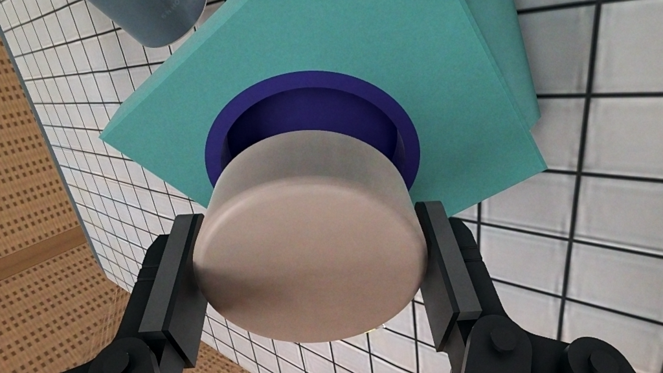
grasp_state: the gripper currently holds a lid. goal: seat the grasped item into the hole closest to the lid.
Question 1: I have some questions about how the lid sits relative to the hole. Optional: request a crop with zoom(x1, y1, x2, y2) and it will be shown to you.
zoom(140, 23, 490, 373)
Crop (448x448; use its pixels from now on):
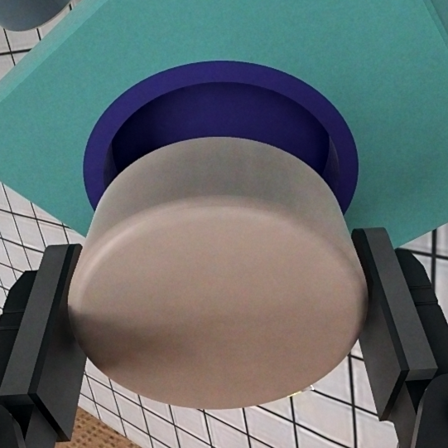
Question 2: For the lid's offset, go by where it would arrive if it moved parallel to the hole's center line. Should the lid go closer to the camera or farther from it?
Closer
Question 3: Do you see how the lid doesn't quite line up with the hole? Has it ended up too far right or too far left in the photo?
It's ended up too far left.
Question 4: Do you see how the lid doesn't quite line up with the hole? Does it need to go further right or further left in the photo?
It needs to go further right.
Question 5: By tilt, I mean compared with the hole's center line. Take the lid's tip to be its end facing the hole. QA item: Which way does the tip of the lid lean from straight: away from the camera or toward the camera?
The tip leans 7° away from the camera.
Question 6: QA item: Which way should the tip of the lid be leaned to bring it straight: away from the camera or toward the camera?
The tip should be leaned 7° toward the camera.
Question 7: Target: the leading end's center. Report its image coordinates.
(219, 248)
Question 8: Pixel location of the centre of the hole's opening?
(223, 188)
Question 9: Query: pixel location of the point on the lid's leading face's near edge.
(216, 135)
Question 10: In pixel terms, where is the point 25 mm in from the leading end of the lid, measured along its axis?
(220, 323)
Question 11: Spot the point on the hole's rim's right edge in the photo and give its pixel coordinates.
(338, 185)
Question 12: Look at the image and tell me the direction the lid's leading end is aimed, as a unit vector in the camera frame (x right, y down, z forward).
[-0.05, -0.58, 0.81]
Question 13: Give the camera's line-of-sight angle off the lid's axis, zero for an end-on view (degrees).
40°
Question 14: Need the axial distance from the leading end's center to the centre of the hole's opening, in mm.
22 mm
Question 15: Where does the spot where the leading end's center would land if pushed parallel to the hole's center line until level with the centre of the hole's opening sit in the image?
(218, 191)
